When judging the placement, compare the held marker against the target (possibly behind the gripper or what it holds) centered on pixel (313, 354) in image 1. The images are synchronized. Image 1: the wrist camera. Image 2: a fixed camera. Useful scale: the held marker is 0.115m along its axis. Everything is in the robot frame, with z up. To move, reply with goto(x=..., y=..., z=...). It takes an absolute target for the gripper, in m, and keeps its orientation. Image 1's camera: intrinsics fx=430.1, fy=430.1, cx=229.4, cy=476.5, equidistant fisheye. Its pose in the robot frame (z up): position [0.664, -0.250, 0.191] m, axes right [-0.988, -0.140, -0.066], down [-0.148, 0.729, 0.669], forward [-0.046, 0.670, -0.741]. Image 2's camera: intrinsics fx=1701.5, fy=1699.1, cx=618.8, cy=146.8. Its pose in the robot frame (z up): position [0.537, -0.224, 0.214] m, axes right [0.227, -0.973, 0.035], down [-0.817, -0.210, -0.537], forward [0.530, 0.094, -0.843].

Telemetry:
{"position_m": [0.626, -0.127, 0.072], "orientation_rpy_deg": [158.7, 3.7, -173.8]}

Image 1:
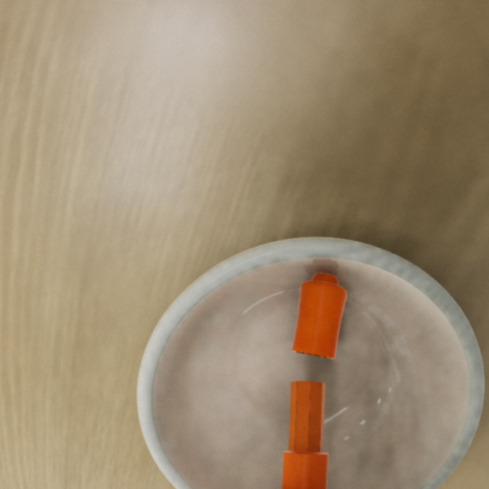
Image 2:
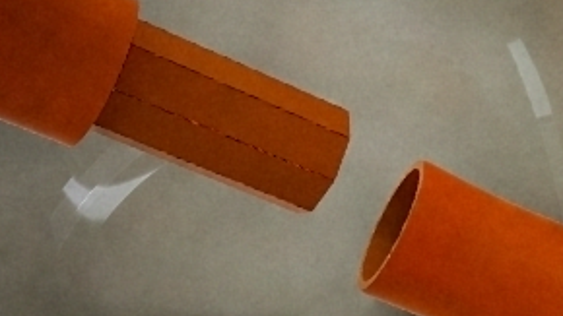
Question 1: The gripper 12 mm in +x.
goto(x=0.638, y=-0.127, z=0.072)
